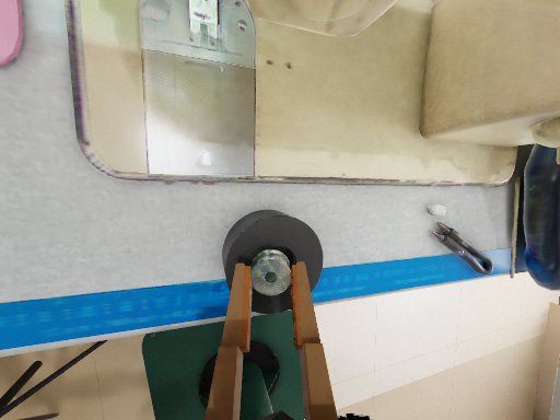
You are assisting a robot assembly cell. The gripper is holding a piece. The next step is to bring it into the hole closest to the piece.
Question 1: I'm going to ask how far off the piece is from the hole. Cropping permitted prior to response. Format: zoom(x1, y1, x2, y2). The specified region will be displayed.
zoom(210, 200, 320, 310)
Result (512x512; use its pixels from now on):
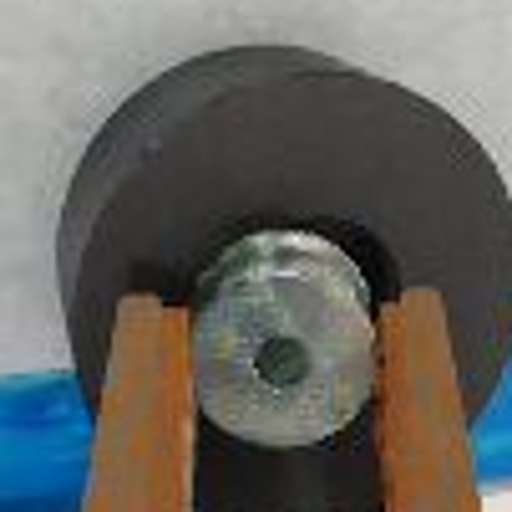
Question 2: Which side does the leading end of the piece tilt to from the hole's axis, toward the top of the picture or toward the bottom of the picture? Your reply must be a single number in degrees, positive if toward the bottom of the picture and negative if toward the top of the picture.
-7
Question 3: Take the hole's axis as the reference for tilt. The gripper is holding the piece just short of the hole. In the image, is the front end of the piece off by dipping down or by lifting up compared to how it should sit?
up
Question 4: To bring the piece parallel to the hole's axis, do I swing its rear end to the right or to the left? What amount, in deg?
right, 16 deg
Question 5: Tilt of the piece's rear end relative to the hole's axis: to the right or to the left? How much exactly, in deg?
left, 16 deg
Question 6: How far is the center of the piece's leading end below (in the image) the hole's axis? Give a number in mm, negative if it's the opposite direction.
-7.1
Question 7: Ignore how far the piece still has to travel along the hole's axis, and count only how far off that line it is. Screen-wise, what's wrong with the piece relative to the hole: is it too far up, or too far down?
It's too far up on the screen.
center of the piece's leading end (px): (282, 312)
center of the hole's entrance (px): (314, 308)
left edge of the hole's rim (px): (222, 319)
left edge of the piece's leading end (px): (192, 310)
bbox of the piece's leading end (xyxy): [193, 229, 370, 391]
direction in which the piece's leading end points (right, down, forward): [-0.04, -0.25, 0.97]
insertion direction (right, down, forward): [-0.31, -0.12, 0.94]
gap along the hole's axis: 17.6 mm
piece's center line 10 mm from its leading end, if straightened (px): (307, 346)
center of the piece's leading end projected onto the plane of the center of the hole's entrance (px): (246, 263)
